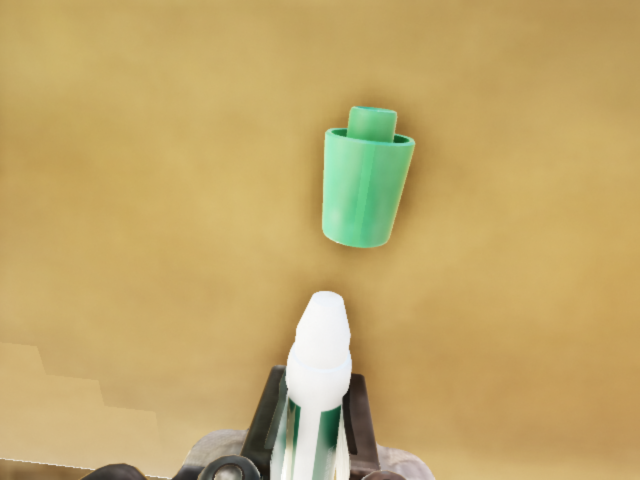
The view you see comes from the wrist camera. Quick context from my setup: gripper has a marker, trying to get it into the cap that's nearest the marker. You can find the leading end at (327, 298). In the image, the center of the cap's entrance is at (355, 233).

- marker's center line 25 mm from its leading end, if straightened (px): (318, 372)
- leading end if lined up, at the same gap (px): (346, 296)
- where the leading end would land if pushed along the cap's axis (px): (335, 234)
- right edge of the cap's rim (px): (386, 237)
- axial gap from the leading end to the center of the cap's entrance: 18.0 mm
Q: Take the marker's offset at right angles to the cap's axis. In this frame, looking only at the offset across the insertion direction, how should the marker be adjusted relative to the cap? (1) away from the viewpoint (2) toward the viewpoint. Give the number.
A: 1
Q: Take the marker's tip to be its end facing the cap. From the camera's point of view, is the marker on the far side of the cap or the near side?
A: The near side
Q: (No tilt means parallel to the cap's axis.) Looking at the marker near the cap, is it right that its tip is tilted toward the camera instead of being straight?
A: No
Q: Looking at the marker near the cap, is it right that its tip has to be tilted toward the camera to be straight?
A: Yes
